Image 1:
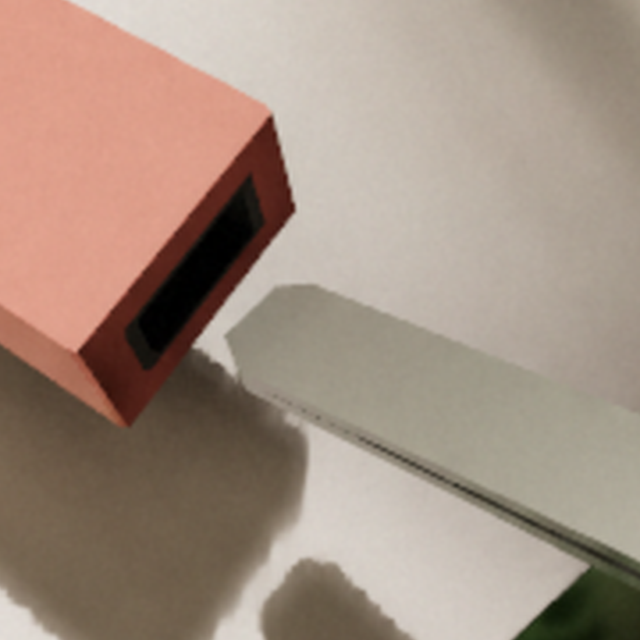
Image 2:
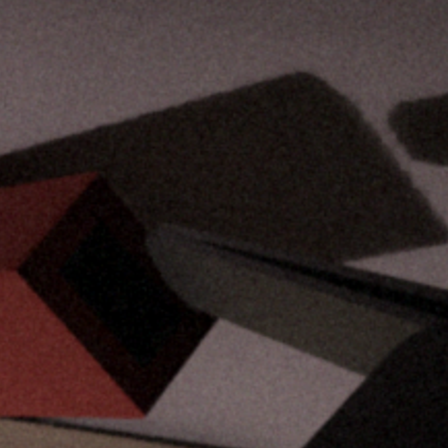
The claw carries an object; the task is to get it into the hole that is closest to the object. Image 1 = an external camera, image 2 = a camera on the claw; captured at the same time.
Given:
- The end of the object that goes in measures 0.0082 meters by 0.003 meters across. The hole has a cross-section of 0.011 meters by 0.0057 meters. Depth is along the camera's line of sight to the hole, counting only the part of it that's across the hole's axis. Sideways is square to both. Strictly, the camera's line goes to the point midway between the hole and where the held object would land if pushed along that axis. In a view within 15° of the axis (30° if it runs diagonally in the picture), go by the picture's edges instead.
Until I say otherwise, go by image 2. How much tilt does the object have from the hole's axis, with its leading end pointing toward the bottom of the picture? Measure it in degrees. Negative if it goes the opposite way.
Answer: -10

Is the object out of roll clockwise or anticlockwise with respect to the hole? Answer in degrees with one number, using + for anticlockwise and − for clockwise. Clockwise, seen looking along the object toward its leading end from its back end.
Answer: -9

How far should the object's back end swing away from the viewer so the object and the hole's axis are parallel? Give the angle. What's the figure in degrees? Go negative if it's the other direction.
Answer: 13

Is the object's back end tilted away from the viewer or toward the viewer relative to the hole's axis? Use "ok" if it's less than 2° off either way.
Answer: toward

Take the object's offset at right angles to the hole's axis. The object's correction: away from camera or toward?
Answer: Toward the camera.

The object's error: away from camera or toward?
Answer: Away from the camera.

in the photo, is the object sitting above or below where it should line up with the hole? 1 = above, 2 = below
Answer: 1
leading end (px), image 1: (250, 321)
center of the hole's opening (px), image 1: (198, 274)
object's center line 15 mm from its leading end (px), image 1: (433, 406)
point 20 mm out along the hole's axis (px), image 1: (461, 434)
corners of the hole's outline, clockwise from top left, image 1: (241, 189), (254, 231), (156, 357), (136, 321)
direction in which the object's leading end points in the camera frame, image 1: [-0.77, -0.24, 0.59]
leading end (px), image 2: (165, 260)
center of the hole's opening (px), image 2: (122, 295)
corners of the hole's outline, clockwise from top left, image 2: (104, 232), (174, 313), (140, 357), (69, 275)
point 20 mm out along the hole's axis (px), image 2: (254, 284)
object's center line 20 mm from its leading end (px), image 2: (258, 291)
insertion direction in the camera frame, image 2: [-0.62, 0.11, 0.77]
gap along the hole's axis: 0.0033 m
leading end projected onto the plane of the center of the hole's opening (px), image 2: (145, 262)
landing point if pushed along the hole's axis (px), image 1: (212, 298)

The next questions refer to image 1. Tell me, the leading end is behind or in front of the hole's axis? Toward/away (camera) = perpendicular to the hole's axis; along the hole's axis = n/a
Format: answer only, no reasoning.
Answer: behind
